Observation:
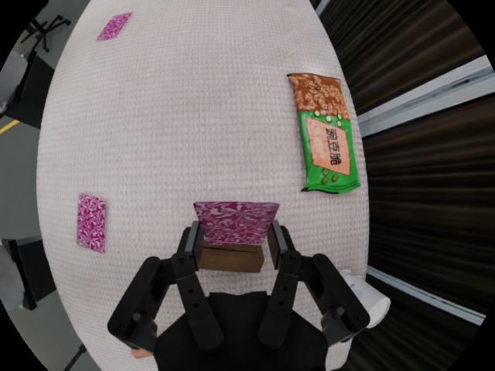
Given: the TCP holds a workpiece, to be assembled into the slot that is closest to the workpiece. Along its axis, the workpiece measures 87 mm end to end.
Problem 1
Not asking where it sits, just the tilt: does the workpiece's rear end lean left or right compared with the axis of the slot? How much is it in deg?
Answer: Left, 5°
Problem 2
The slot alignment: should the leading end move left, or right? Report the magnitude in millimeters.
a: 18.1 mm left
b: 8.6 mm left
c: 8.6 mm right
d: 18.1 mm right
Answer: b
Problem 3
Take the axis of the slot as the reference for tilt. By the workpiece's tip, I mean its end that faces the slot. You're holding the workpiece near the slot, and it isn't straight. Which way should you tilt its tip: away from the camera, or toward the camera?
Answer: toward
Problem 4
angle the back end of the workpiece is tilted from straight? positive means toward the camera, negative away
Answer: +29°
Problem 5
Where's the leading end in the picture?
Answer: [235, 244]
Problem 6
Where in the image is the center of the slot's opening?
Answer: [226, 249]
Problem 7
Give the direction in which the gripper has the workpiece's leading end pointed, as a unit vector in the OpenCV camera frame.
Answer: [-0.06, 0.59, 0.81]
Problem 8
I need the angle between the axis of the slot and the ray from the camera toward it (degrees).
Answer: 45°
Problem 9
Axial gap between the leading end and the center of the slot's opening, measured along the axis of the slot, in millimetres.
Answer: 10.0 mm
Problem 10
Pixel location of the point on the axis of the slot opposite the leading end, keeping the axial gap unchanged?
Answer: [227, 243]
